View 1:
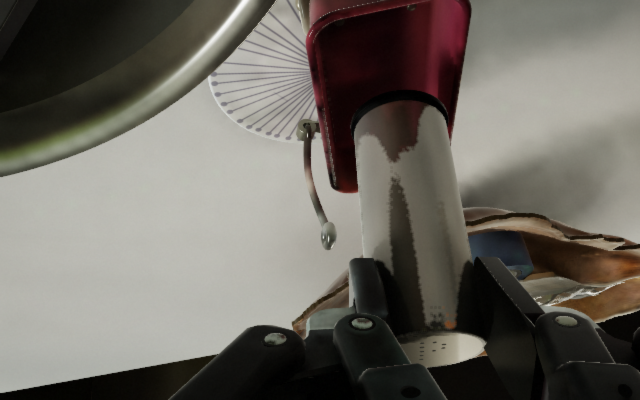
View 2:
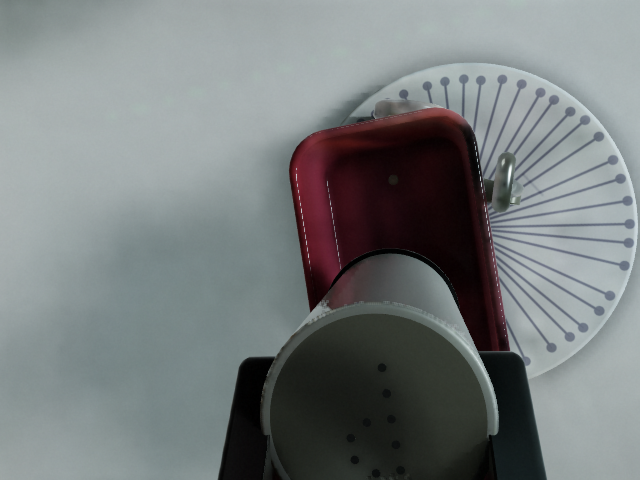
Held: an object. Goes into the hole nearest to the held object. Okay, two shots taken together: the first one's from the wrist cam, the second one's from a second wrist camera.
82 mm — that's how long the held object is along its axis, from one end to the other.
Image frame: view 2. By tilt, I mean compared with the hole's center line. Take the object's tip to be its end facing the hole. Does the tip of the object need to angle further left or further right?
Further right

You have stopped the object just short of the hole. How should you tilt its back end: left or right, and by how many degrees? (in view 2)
Left, 8°

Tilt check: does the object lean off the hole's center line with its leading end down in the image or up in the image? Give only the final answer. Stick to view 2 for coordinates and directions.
Up

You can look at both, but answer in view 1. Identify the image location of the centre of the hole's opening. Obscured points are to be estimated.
(389, 114)

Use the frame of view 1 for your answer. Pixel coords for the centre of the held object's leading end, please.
(398, 122)

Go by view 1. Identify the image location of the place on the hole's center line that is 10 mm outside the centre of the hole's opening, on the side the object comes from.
(396, 136)

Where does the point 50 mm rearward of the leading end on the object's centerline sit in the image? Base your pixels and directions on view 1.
(415, 248)

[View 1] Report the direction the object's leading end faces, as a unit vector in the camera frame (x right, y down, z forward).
[-0.03, -0.84, 0.54]

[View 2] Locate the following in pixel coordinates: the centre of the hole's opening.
(402, 311)

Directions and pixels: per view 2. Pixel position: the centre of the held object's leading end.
(391, 314)

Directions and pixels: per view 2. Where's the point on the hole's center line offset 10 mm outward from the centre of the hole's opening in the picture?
(396, 316)

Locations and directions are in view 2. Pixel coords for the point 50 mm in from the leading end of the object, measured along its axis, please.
(384, 362)

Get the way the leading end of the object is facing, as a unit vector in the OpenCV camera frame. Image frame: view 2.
[0.13, -0.06, 0.99]

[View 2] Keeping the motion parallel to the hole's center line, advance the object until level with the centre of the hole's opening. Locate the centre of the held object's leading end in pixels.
(393, 312)

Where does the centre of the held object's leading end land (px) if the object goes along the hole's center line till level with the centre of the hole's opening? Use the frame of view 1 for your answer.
(395, 112)

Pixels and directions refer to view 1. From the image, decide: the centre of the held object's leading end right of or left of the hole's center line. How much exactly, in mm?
Right, 2 mm

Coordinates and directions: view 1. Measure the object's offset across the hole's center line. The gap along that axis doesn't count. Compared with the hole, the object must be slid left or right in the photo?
Left
